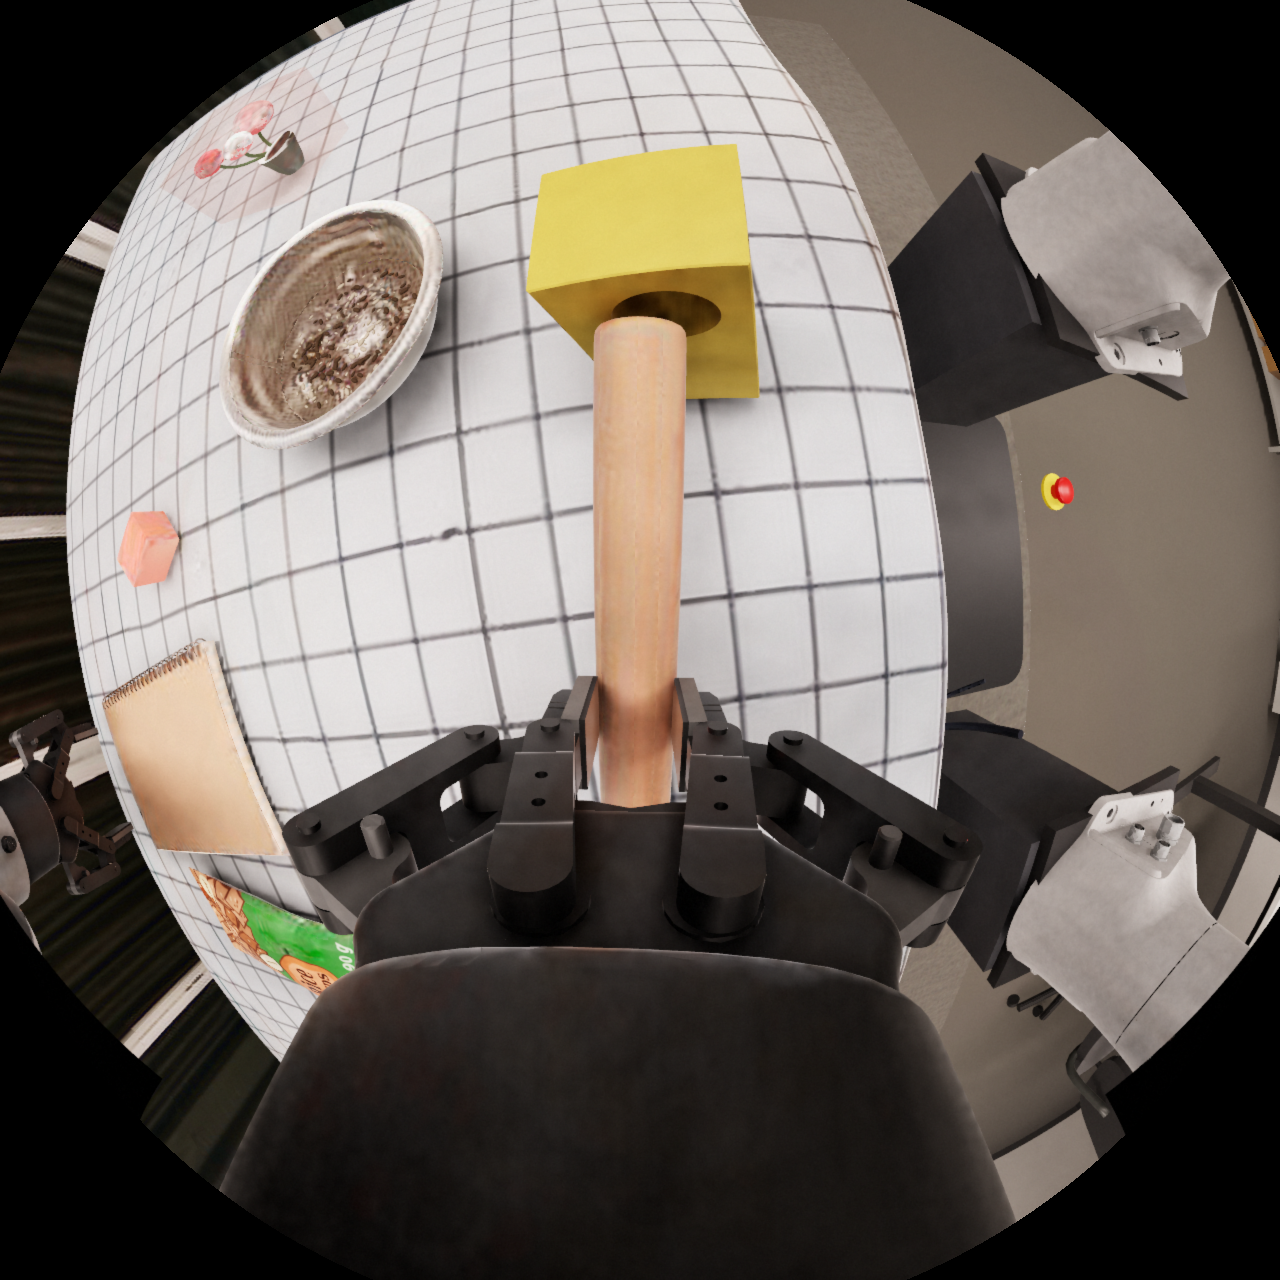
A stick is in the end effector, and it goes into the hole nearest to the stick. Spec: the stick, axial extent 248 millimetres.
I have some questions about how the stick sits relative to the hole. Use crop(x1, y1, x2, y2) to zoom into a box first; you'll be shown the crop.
crop(400, 210, 860, 670)
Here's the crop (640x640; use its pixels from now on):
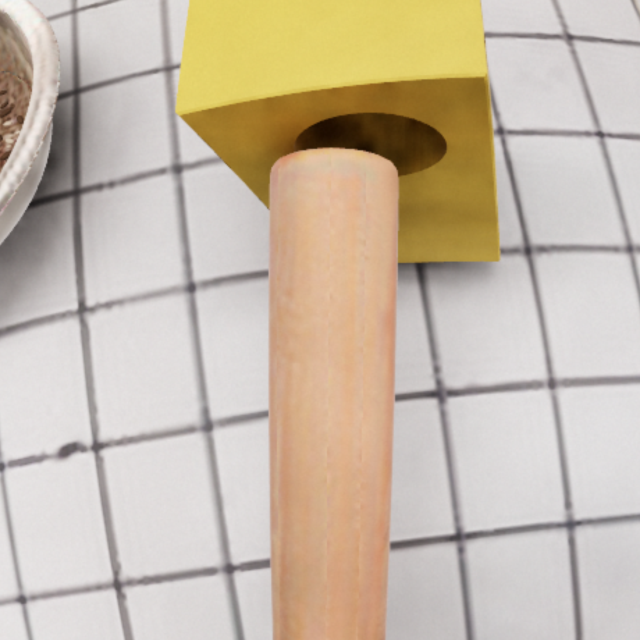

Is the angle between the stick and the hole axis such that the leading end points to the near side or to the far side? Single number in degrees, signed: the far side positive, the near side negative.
-12

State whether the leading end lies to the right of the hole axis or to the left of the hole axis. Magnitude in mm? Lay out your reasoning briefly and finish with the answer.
Leading end at (333, 160), hole at (370, 148)
Gap along the axis ≈ 3.7 mm
Pushed straight in, it lands at (333, 146)
Its miss has a component of 36.5 px left
Scale that way ≈ 4.67 px/mm
Offset = 36.5 / 4.67 = 7.8 mm
=> left, 7.8 mm
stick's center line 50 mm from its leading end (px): (330, 383)
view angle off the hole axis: 60°
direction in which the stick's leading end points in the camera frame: [0.01, -0.93, -0.36]
